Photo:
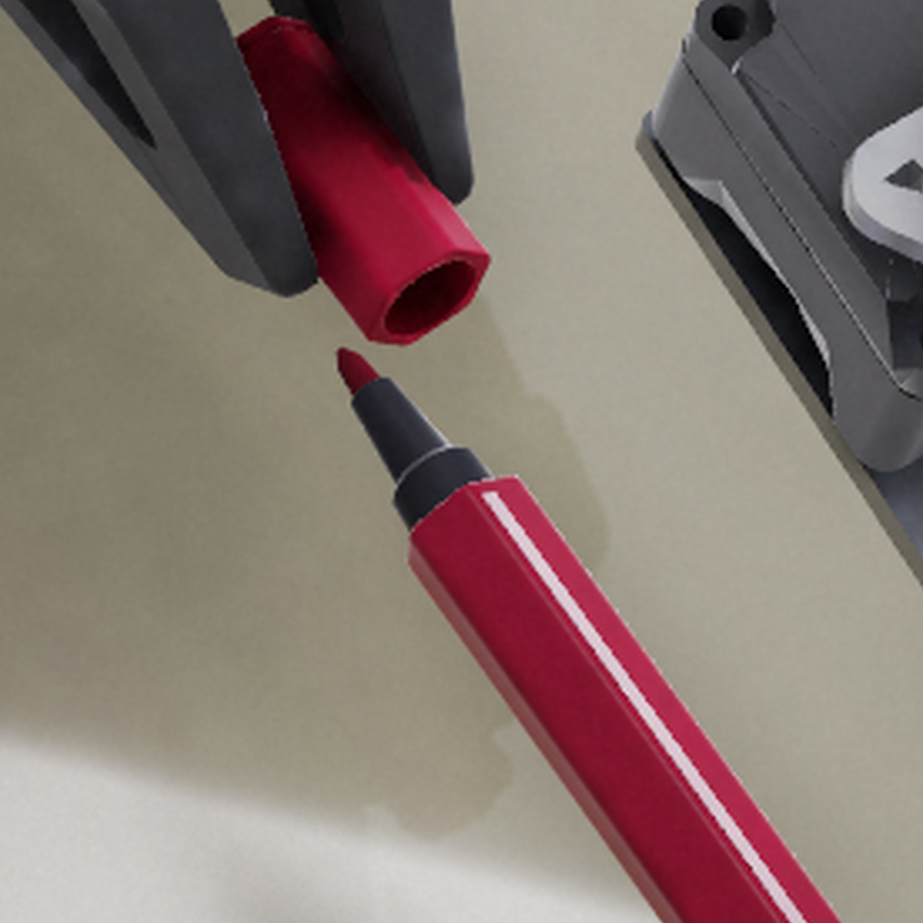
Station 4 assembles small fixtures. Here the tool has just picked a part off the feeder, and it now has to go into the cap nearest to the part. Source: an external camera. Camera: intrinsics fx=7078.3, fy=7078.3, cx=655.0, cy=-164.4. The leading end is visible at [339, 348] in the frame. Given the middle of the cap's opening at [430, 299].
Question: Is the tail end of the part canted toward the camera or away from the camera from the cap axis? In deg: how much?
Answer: away, 0.6°
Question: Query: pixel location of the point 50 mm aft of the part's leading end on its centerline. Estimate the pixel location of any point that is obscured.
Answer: [699, 850]
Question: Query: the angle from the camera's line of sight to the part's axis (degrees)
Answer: 64.6°
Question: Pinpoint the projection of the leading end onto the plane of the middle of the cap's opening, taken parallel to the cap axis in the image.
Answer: [328, 334]
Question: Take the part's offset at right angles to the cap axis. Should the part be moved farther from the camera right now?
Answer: Yes
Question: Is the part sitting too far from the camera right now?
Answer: No
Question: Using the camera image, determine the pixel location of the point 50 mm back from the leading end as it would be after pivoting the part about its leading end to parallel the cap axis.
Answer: [707, 841]
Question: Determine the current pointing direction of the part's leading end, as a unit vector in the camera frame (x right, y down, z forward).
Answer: [-0.55, -0.70, 0.46]
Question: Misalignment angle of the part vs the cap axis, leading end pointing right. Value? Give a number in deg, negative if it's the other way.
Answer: 0.9
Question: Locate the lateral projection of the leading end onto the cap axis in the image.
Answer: [440, 312]
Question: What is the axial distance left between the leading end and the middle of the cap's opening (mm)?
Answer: 1 mm
